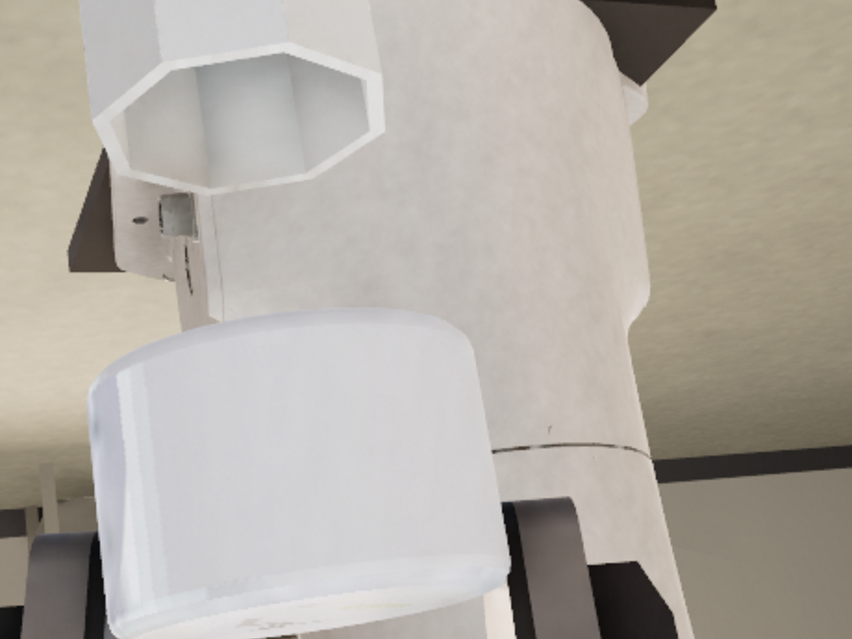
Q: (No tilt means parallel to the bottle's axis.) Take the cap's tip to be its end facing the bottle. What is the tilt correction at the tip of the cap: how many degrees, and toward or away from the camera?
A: 3° away from the camera
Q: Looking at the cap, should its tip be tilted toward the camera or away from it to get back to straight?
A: away
